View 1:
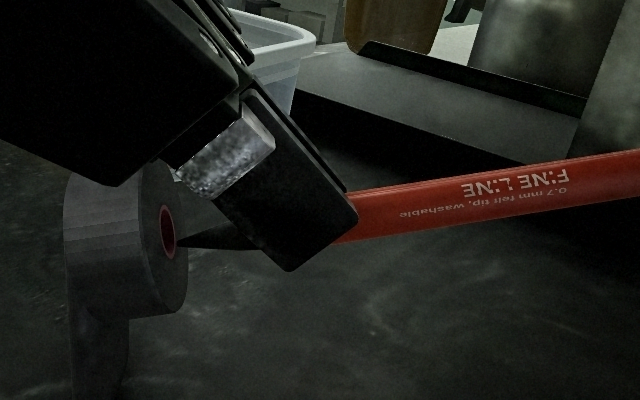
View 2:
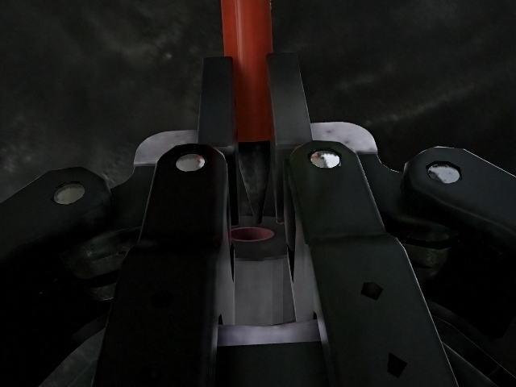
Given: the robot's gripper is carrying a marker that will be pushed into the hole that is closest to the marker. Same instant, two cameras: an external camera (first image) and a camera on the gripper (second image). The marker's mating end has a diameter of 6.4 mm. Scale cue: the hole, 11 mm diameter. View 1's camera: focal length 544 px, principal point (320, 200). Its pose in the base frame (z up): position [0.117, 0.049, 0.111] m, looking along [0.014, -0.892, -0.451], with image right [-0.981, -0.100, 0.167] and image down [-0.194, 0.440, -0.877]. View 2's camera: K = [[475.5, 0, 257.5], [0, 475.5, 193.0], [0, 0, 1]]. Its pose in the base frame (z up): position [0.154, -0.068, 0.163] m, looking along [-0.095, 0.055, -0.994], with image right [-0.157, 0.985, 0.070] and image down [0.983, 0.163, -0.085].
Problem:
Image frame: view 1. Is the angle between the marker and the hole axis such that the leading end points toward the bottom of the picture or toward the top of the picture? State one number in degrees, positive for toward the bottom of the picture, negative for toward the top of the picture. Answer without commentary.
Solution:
1
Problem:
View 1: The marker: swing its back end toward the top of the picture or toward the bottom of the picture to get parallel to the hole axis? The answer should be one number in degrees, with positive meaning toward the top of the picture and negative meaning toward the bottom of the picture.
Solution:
-1
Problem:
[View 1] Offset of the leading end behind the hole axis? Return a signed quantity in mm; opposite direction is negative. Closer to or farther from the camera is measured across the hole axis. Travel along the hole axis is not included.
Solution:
-1.3
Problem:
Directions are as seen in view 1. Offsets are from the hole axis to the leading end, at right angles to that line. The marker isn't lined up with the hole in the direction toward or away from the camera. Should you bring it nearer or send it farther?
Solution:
Farther
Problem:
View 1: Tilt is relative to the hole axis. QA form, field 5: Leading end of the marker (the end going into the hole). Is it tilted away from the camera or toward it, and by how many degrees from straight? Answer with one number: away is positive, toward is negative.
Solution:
-3°
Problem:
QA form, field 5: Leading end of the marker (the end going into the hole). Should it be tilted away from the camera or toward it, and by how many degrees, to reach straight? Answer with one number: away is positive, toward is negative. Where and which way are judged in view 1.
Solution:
3°
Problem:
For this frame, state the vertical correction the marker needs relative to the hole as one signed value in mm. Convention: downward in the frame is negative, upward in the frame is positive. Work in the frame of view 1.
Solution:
+3.2 mm
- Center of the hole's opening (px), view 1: (167, 231)
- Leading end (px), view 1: (176, 244)
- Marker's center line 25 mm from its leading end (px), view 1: (280, 227)
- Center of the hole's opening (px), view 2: (248, 233)
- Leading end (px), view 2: (258, 224)
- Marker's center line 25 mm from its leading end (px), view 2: (253, 128)
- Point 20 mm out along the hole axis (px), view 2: (247, 157)
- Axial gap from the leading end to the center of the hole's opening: 2.0 mm
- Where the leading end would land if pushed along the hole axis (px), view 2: (258, 231)
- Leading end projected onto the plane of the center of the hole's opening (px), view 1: (168, 245)
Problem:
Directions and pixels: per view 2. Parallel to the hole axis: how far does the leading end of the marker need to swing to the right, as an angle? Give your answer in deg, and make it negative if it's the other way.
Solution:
-3
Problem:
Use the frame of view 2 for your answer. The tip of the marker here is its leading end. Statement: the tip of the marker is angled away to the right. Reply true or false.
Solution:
true
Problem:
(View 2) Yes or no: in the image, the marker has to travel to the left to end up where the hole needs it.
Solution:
Yes
